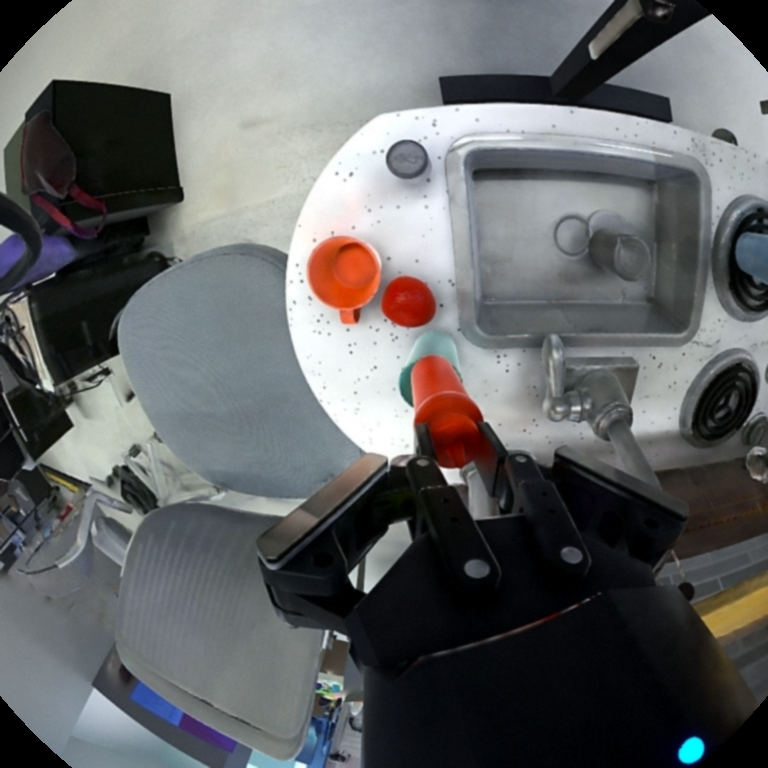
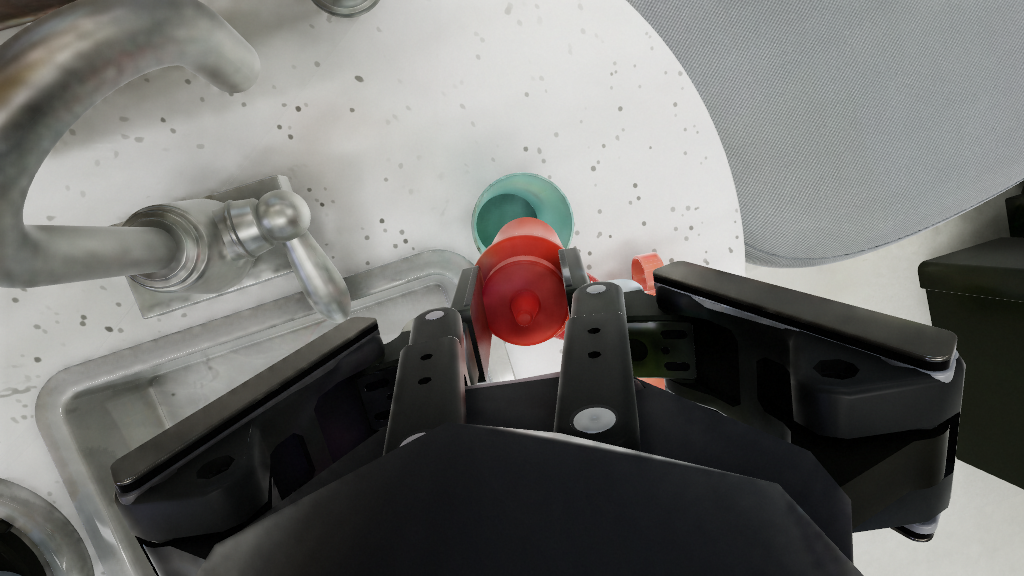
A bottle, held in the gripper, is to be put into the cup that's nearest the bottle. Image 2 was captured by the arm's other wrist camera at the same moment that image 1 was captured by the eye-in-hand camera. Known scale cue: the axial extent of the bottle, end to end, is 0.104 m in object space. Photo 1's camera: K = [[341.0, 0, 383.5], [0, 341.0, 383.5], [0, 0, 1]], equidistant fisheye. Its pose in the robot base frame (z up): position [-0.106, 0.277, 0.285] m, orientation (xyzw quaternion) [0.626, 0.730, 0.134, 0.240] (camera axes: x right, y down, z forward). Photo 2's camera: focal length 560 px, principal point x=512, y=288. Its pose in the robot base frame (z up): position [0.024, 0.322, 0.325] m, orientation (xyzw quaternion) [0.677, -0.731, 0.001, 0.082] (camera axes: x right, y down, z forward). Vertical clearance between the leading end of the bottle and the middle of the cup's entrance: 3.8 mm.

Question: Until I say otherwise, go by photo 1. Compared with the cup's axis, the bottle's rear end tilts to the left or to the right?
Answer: Right

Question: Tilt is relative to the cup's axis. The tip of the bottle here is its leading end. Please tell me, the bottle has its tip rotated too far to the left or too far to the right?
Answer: Too far to the left.

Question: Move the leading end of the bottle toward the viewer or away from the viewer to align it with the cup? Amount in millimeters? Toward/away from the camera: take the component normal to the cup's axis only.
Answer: 11.7 mm away

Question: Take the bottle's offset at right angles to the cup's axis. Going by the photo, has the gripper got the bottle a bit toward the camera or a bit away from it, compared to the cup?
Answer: A bit toward the camera, 11.7 mm.

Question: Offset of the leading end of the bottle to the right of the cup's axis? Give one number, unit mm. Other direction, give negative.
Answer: +0.5

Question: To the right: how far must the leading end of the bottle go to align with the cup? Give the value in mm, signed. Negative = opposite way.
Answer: -0.5

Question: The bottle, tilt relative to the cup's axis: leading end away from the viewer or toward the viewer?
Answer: Away

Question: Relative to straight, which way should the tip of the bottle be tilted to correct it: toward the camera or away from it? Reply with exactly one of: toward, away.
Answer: toward

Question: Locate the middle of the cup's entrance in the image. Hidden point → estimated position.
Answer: x=430, y=386

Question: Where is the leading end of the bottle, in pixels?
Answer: x=432, y=375

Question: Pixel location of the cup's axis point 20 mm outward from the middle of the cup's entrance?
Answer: x=428, y=401

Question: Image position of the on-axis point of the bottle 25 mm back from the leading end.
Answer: x=437, y=390

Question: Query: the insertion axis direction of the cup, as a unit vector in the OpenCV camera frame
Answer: [0.18, -0.50, 0.85]

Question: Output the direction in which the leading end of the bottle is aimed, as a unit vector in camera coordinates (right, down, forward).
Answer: [0.01, -0.41, 0.91]

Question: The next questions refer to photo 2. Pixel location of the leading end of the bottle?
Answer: x=526, y=250

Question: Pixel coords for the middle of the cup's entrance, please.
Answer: x=523, y=225

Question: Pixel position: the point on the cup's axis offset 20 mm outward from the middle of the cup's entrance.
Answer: x=530, y=224

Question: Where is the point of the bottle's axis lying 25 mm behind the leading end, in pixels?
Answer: x=526, y=261

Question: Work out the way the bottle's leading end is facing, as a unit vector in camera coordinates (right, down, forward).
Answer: [0.03, -0.25, 0.97]

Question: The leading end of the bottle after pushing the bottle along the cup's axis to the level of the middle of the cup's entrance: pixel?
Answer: x=525, y=250

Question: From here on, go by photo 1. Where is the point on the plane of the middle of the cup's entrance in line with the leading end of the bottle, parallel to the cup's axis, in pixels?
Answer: x=432, y=372

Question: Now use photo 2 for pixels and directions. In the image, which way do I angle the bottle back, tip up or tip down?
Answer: Tip down

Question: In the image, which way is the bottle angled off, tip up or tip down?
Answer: Tip up
